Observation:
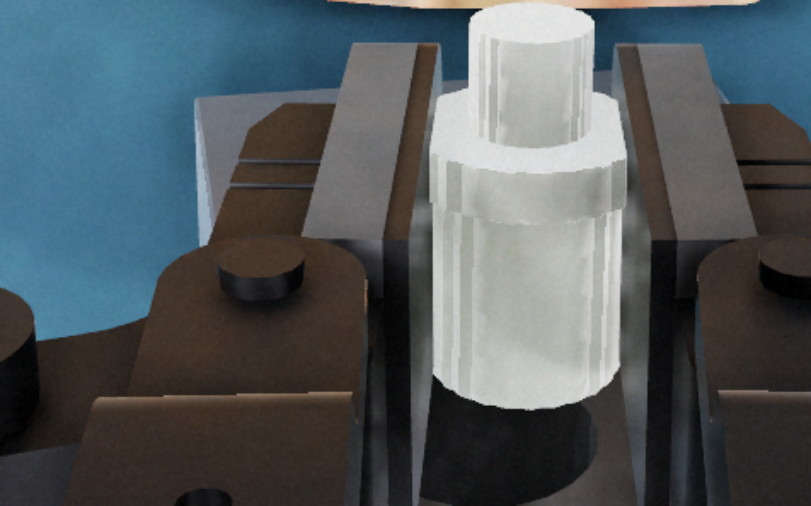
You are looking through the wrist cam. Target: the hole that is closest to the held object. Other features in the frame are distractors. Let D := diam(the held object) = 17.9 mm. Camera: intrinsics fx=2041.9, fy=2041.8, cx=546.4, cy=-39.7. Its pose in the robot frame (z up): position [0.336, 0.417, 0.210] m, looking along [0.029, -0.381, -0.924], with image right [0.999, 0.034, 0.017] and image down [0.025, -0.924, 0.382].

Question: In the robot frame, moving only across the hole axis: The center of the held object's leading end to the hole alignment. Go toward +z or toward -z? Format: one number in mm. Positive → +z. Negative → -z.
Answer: -5.1
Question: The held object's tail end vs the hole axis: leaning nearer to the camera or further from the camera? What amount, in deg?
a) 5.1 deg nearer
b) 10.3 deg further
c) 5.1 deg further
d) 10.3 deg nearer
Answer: c
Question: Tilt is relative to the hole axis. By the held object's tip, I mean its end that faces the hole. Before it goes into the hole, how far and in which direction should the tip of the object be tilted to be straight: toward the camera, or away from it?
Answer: 5.1° away from the camera
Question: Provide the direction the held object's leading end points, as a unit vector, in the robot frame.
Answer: [0.01, -1.00, 0.09]
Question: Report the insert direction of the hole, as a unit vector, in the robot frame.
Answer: [0.00, -1.00, 0.00]
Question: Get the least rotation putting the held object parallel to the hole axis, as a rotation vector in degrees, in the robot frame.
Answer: [5, 0, 0]
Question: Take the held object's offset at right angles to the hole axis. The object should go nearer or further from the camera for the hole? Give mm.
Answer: Further, 5.1 mm.
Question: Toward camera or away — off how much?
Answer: 5.1 mm toward the camera.
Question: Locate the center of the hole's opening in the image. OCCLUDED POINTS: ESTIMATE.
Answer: [482, 434]
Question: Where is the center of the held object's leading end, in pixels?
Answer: [523, 365]
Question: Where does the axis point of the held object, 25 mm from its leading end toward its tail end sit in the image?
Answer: [531, 59]
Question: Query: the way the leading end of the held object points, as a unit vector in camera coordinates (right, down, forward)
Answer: [-0.03, 0.95, 0.30]
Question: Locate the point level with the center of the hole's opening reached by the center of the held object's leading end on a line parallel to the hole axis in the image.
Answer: [519, 474]
